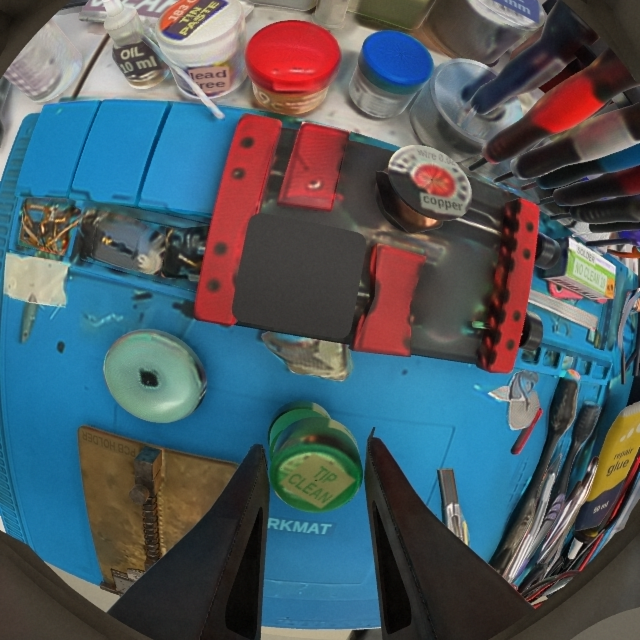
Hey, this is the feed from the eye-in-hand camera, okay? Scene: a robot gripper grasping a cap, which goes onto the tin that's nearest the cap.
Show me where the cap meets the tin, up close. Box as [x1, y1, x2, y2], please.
[220, 380, 390, 550]
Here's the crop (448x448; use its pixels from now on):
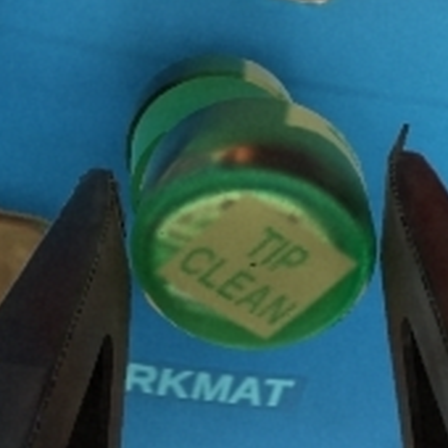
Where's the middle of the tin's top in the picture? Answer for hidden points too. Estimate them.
(223, 195)
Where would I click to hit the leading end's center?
(254, 196)
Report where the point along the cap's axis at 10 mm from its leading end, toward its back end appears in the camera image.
(253, 234)
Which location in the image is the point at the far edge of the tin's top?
(239, 269)
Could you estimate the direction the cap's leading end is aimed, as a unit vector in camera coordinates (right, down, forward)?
[0.00, -0.10, 1.00]
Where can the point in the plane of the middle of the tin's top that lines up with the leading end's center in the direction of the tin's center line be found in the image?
(250, 180)
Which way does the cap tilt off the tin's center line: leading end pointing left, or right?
right
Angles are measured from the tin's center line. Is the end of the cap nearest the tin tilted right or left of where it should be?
right
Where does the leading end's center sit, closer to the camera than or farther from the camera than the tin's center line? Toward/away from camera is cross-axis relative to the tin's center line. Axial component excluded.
closer
